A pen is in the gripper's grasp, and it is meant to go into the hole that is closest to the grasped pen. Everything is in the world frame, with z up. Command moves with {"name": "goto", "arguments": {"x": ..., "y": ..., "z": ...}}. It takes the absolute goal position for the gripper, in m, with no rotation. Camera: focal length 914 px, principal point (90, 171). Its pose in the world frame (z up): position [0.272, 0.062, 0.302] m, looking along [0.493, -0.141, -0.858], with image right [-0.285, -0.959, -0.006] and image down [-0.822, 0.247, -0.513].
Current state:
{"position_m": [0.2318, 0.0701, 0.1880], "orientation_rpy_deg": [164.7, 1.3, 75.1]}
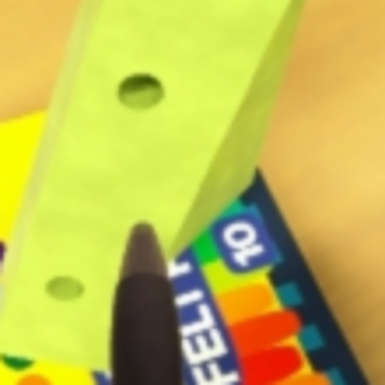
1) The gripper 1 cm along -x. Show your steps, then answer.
Now at [0.2318, 0.0701, 0.1880]
Move by [-0.0100, 0.0000, 0.0000]
x: 0.2318 - 0.0100 = 0.2218
y: 0.0701 + 0.0000 = 0.0701
z: 0.1880 + 0.0000 = 0.1880
Answer: {"name": "goto", "arguments": {"x": 0.2218, "y": 0.0701, "z": 0.1880}}
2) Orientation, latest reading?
[164.7, 1.3, 75.1]
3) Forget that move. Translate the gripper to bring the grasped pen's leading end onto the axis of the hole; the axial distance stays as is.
{"name": "goto", "arguments": {"x": 0.2309, "y": 0.0699, "z": 0.1852}}
